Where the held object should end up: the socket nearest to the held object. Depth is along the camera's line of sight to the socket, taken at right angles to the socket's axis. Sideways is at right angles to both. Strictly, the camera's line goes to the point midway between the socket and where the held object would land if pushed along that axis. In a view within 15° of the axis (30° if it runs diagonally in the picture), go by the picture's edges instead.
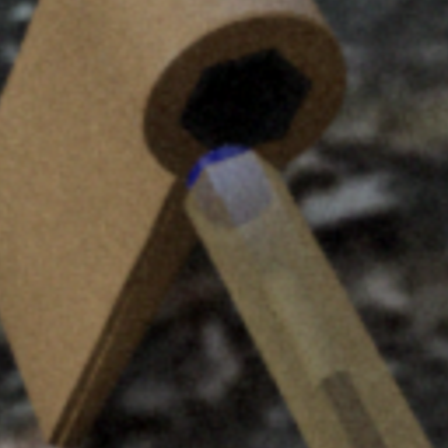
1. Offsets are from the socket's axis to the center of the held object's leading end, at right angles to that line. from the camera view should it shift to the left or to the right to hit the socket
to the right
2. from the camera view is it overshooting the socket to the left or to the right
to the left
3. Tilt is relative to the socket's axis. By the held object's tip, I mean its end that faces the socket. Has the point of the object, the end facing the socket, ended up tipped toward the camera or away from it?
Toward the camera
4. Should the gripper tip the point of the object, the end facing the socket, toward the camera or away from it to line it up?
Away from it
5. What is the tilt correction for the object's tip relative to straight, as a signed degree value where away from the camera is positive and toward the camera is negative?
+8°
